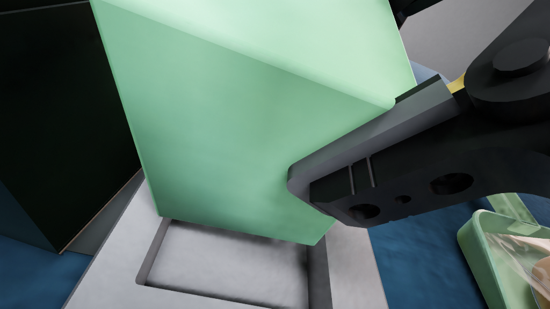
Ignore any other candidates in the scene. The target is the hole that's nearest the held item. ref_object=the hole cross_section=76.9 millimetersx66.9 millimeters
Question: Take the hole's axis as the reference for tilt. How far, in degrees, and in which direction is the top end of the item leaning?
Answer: 5° to the left

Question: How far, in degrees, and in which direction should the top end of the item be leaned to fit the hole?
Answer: 5° to the right

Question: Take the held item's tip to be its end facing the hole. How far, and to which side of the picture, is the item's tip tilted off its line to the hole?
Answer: 5° to the right

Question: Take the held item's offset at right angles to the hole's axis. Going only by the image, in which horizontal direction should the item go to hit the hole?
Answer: Rightward

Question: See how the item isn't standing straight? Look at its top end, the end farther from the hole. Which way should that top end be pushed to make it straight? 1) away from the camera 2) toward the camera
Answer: 1

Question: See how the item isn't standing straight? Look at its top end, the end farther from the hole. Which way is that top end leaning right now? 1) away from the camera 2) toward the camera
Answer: 2

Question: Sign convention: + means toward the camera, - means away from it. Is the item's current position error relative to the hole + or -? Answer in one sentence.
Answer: The error is -.
